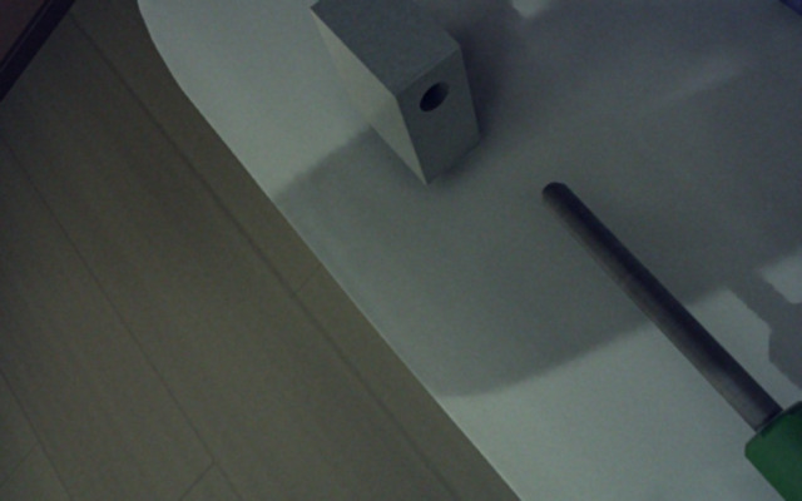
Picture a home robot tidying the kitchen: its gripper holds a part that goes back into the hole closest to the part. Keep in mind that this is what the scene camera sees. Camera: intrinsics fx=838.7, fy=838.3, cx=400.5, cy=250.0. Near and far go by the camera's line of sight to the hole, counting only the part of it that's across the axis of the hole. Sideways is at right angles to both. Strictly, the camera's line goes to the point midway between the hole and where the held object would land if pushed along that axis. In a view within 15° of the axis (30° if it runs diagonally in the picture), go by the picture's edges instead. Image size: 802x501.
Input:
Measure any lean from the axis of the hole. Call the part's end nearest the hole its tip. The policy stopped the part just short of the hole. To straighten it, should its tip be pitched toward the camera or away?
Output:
Its tip should be pitched toward the camera.

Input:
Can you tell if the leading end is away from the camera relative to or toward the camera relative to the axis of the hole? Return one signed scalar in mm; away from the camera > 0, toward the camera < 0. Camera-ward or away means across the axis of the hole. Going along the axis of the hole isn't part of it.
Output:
-0.3

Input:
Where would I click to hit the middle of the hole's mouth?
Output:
[434, 96]

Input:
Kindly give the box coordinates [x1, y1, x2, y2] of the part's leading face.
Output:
[537, 178, 558, 198]

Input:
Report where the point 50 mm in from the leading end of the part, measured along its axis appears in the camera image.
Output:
[728, 377]

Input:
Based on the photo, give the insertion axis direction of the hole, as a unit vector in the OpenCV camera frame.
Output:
[-0.59, -0.69, 0.42]

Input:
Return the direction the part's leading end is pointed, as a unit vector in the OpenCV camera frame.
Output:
[-0.55, -0.70, 0.47]

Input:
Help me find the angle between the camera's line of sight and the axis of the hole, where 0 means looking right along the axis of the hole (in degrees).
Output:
58.8°

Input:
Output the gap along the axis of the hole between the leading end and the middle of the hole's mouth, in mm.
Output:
34.3 mm

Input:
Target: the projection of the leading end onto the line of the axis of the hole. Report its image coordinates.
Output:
[536, 199]

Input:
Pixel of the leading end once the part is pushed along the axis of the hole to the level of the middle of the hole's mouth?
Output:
[444, 85]
